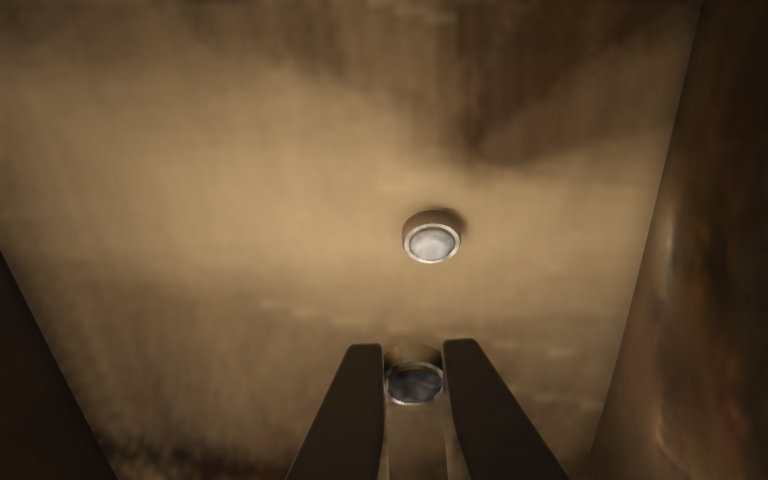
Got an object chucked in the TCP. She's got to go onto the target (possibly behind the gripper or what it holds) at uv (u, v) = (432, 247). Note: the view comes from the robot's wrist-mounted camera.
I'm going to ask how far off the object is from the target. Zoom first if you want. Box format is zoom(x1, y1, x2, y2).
zoom(230, 180, 510, 460)
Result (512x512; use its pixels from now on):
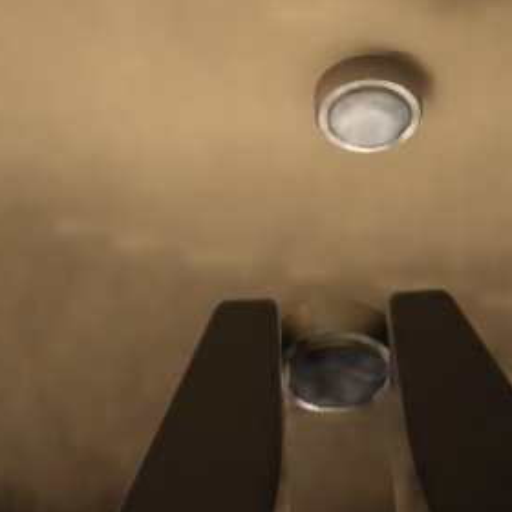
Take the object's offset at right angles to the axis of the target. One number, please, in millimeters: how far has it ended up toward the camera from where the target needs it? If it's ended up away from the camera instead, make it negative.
+2.3 mm
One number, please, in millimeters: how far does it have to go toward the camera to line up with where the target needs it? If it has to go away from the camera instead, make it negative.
-2.3 mm
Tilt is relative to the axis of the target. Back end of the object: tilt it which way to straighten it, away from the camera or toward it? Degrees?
Away from the camera, 4.1°
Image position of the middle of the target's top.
(369, 122)
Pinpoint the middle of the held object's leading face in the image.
(333, 339)
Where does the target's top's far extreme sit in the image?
(371, 159)
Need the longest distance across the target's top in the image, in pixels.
106 px
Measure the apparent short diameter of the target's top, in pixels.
76 px
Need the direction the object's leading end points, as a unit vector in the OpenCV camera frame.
[-0.03, -0.64, 0.77]
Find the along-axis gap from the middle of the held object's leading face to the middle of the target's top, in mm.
23.4 mm
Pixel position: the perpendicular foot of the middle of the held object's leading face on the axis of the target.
(387, 357)
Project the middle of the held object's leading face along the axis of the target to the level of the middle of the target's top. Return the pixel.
(323, 104)
